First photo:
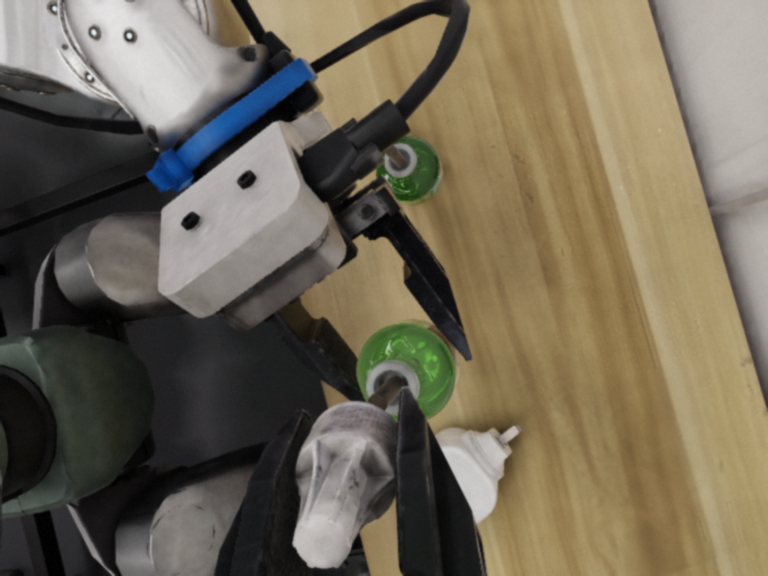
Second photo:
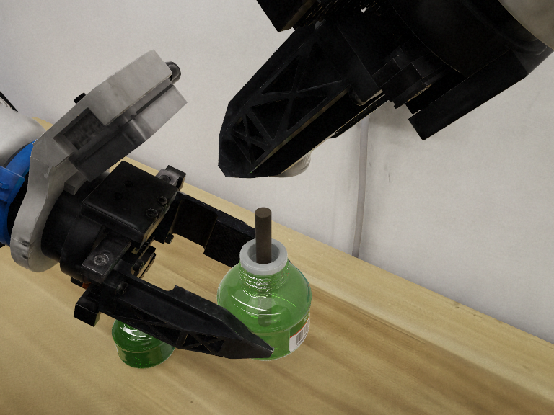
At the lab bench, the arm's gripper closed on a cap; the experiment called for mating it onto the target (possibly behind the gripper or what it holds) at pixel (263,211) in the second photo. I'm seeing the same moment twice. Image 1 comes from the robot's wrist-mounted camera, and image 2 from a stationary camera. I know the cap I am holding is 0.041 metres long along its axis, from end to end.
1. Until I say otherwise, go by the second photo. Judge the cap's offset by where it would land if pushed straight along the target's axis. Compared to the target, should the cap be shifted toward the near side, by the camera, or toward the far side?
Toward the far side, 2.5 mm.

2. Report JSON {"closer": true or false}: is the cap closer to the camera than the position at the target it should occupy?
{"closer": true}

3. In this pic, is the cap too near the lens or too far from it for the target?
Too near

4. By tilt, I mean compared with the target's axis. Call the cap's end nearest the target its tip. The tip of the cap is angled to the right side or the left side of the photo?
It is angled to the left side.

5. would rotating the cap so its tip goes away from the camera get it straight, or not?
no

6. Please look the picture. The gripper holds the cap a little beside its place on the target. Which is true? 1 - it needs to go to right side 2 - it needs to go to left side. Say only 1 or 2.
2

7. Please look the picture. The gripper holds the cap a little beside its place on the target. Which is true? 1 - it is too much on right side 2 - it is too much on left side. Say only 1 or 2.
1

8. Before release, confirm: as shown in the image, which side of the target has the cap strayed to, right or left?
Right
